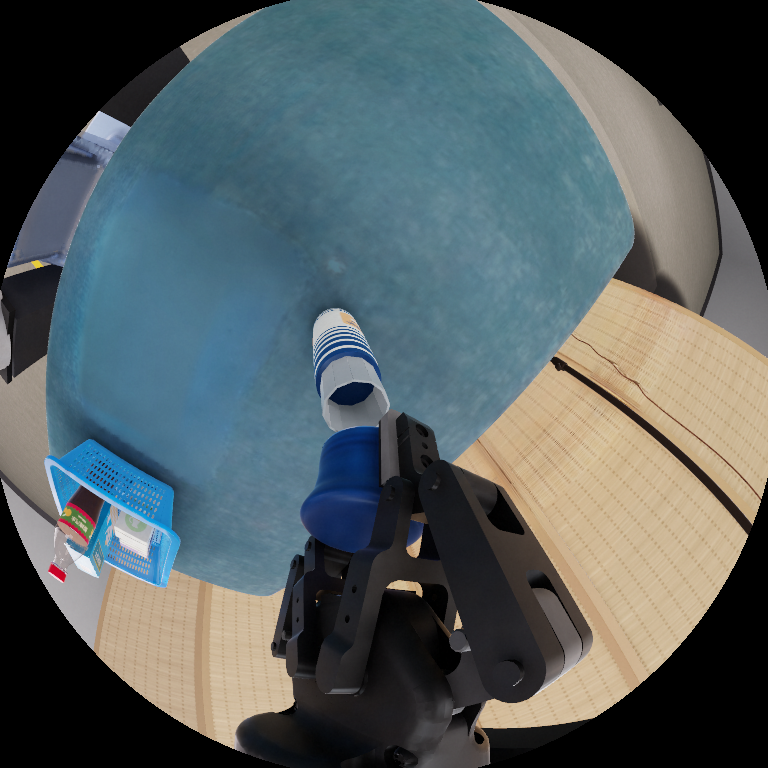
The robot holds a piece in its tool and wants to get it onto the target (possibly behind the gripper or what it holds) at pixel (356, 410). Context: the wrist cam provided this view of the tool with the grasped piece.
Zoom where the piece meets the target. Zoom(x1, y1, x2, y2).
zoom(230, 300, 480, 550)
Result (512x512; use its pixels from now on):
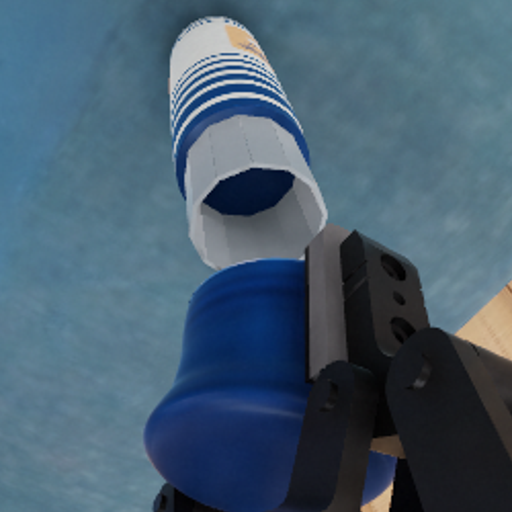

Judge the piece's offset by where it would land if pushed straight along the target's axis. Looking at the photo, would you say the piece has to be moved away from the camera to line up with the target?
No

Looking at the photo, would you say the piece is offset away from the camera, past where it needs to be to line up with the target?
Yes

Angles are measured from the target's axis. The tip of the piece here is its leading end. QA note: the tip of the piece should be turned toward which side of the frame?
Left

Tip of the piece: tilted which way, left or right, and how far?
16° to the right

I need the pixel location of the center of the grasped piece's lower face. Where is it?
(284, 333)

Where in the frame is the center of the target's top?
(259, 225)

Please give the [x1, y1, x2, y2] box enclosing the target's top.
[190, 163, 326, 279]

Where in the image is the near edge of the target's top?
(243, 165)

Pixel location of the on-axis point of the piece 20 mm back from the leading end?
(276, 402)

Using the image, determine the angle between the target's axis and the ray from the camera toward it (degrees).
34

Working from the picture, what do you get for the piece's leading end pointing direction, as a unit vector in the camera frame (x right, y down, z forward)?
[0.04, -0.52, 0.86]

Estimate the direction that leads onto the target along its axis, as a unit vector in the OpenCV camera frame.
[-0.24, -0.46, 0.85]

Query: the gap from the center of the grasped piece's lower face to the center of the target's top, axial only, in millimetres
40.6

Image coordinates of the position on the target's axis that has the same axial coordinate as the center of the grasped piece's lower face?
(286, 321)

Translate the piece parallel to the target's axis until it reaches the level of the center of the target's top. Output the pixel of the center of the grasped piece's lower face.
(257, 237)
